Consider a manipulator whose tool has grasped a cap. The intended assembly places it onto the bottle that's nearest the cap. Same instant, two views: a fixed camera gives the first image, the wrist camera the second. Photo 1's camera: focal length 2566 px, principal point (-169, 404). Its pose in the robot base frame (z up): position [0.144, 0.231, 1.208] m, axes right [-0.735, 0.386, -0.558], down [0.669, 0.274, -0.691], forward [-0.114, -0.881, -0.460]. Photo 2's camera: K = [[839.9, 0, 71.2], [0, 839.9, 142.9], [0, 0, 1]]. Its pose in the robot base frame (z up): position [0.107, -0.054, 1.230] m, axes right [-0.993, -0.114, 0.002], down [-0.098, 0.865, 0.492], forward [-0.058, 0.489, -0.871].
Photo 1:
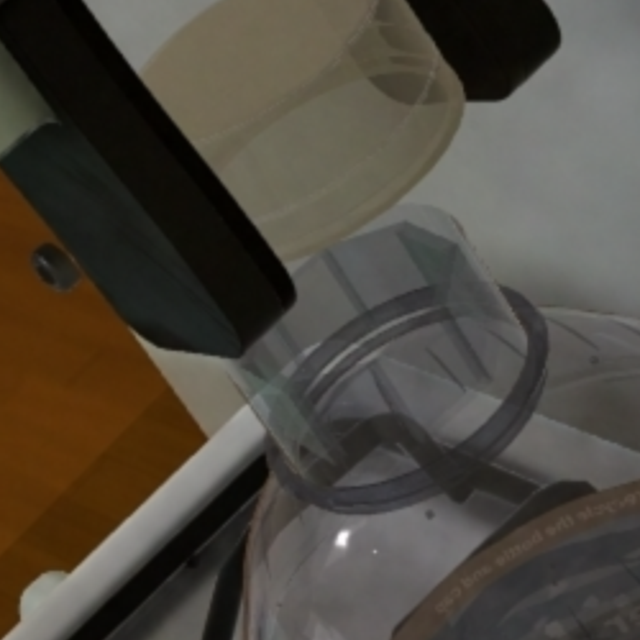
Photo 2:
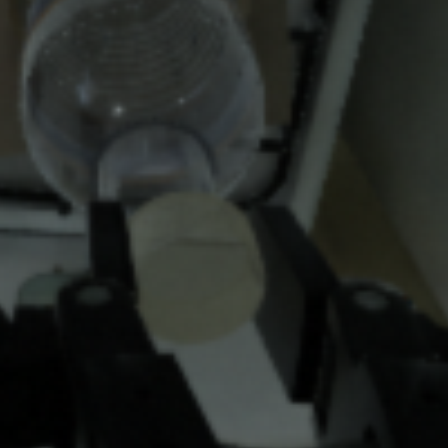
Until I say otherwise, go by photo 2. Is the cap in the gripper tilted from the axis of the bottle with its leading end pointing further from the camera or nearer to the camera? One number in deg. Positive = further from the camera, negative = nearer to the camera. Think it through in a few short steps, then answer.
If it were straight, the cap would be seen about 37° from end-on
It's seen about 36° from end-on
Its rear end leans 37 - 36 = 1° nearer to the camera, so its leading end points further from the camera
Answer: 1

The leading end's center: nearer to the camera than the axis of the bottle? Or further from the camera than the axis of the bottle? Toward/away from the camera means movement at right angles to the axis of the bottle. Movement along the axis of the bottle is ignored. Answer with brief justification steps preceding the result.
Photo 2: leading end at (185, 250), bottle at (158, 203)
Photo 1: leading end at (320, 165), bottle at (346, 306)
Let g be the gap along the axis, d the offset away from photo 2's camera, and s the offset to the right in photo 2
s ≈ 3.7 mm
In photo 2 it looks 10.2 mm out along the axis: 0.56 g + 0.83 d - 0.02 s = 10.2
In photo 1 it looks 11.6 mm out along the axis: 0.85 g - 0.42 d + 0.33 s = 11.6
Solving: g = 13.7 mm, d = 3.1 mm
Answer: Further
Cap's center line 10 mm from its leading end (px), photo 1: (264, 78)
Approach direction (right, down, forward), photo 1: [0.56, 0.69, 0.46]
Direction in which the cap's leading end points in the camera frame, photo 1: [0.56, 0.71, 0.42]
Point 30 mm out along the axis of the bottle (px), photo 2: (173, 295)
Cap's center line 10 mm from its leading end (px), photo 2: (192, 281)
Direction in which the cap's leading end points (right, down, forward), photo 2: [-0.02, -0.46, 0.89]
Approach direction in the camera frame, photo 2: [0.00, -0.49, 0.87]
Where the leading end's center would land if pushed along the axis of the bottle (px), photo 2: (177, 211)
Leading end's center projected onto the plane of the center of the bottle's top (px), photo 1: (392, 277)
